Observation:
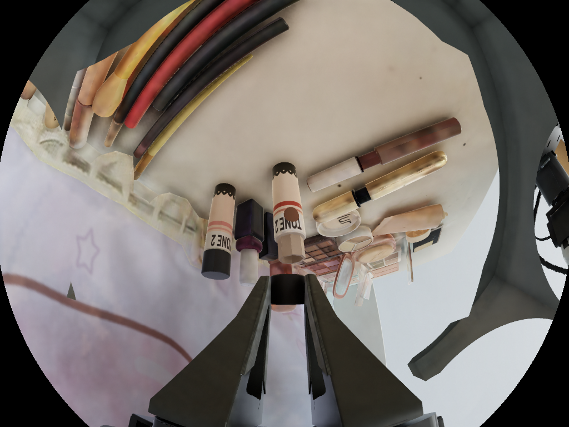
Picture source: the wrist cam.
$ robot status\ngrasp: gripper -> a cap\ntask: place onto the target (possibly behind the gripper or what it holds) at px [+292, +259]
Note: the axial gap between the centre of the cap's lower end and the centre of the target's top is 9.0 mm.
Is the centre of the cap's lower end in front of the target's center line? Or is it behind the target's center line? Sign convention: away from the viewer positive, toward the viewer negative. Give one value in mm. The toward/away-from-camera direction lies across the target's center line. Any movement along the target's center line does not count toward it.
3

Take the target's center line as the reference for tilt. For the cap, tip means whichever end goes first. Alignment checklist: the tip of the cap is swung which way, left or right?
right

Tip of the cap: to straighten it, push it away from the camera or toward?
Away

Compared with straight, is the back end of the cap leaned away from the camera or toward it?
Away from the camera

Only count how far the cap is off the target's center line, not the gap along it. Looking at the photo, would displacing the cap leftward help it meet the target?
No

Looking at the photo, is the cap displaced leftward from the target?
Yes

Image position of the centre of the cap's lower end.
(287, 276)

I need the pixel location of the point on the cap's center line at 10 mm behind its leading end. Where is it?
(287, 293)

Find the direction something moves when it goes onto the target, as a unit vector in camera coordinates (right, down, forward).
[-0.07, -0.82, 0.57]

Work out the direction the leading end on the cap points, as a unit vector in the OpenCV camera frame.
[0.00, -0.90, 0.43]

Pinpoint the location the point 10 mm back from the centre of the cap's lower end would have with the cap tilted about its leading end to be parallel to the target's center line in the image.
(289, 293)

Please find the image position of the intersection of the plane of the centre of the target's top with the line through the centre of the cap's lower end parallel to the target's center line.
(286, 261)
